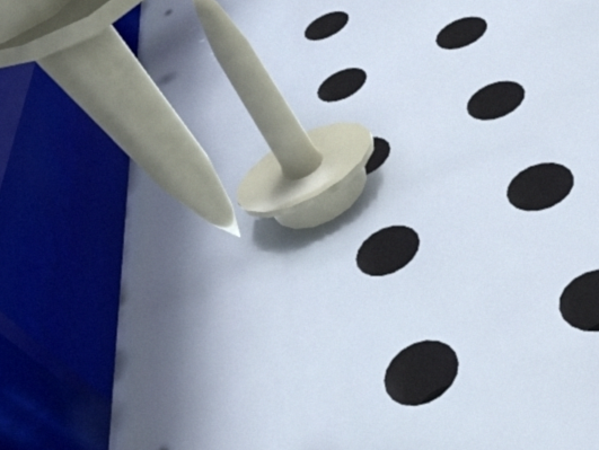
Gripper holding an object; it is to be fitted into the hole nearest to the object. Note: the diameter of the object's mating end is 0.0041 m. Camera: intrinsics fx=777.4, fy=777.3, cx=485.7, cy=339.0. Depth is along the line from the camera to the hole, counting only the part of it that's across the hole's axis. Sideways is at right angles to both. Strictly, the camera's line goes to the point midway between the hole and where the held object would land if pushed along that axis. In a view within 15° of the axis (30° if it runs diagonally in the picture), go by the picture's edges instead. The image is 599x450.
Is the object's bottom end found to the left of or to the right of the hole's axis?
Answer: Left
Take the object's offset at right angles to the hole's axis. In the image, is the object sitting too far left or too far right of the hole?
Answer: Left
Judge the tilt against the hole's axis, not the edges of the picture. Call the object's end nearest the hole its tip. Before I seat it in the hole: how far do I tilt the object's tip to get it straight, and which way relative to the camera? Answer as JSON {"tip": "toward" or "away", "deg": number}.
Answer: {"tip": "toward", "deg": 13}
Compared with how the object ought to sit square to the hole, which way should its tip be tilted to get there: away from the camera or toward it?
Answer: Toward it
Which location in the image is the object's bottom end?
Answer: (240, 237)
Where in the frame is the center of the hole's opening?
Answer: (421, 372)
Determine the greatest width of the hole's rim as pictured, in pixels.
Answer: 79 px
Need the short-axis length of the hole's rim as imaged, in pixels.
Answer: 60 px
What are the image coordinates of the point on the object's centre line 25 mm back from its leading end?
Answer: (87, 58)
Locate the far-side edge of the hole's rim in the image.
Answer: (403, 348)
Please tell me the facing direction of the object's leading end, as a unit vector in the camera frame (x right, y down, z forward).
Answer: [0.18, 0.43, 0.89]
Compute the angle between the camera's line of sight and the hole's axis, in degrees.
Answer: 41°
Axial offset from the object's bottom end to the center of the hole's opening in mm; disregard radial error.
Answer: 28 mm
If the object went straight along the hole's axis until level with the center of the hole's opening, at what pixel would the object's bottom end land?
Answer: (352, 383)
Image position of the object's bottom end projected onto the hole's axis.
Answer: (324, 218)
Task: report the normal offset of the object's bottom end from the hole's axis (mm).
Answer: 10 mm
